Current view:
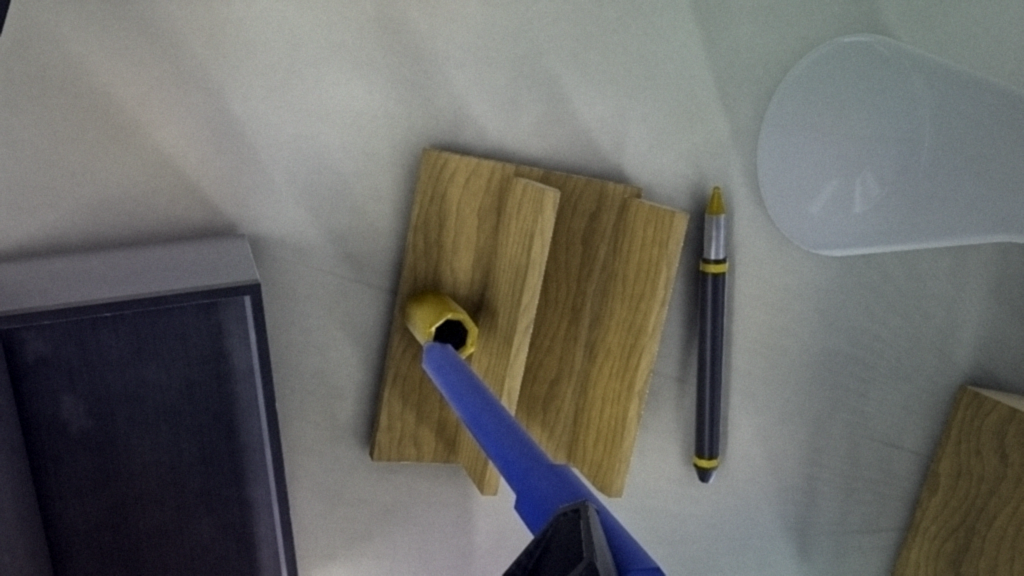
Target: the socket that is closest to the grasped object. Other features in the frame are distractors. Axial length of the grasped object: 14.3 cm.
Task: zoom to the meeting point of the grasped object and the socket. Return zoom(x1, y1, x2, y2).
zoom(350, 250, 520, 420)
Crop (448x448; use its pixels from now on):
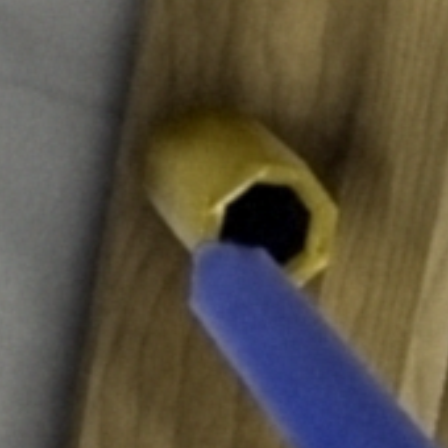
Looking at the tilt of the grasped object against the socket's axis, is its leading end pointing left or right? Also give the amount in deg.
Right, 0.9°
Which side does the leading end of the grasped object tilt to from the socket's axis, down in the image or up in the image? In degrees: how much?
Down, 0.5°
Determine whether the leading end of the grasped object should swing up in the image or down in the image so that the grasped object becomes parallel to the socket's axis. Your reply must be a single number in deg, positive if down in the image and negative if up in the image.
-0.5
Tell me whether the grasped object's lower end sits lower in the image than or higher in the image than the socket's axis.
Higher
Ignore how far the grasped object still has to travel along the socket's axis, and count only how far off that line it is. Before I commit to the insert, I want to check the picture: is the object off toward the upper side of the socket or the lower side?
It's off toward the upper side in the picture.
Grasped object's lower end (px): (204, 248)
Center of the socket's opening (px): (267, 230)
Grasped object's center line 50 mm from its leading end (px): (331, 408)
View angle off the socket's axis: 24.5°
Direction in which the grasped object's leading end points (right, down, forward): [-0.33, -0.24, 0.91]
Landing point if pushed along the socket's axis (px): (184, 224)
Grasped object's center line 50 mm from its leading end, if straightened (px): (340, 412)
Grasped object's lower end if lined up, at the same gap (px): (290, 254)
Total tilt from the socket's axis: 1.1°
